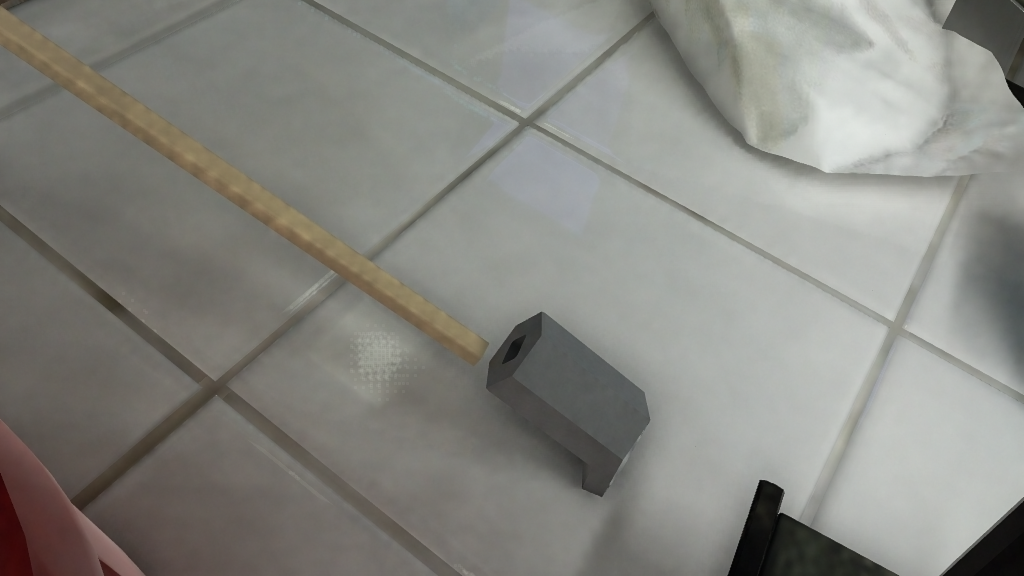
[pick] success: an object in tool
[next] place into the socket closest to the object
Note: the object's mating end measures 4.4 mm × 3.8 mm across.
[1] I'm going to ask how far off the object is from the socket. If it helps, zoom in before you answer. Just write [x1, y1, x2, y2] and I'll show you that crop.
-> [370, 250, 570, 450]
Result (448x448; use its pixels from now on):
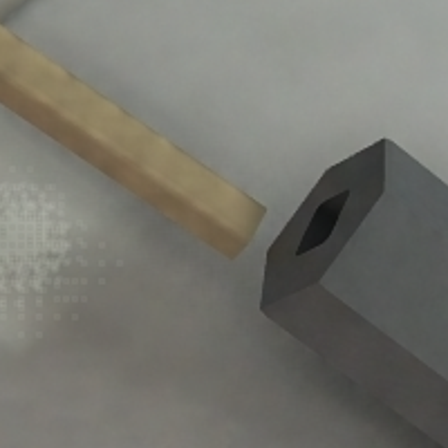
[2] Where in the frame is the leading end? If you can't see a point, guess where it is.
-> [249, 234]
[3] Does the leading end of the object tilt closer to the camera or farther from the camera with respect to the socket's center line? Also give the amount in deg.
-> 9° closer
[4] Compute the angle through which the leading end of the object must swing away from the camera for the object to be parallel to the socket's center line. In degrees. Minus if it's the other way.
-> 9
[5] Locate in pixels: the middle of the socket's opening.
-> [322, 222]
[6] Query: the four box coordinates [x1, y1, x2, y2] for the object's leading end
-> [229, 205, 269, 263]
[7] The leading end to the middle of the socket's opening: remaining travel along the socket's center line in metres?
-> 0.0018 m
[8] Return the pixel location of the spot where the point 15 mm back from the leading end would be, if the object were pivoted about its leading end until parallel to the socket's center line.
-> [108, 127]
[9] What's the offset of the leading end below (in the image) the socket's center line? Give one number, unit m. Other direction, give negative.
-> 0.0043
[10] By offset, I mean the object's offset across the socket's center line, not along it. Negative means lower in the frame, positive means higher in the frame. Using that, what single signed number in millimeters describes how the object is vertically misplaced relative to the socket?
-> -4.3 mm
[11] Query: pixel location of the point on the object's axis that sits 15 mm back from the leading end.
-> [100, 132]
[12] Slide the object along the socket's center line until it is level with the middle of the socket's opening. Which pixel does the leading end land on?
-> [265, 246]
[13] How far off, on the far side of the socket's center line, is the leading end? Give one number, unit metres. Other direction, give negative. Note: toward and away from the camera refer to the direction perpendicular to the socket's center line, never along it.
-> 0.0080
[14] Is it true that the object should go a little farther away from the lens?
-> No
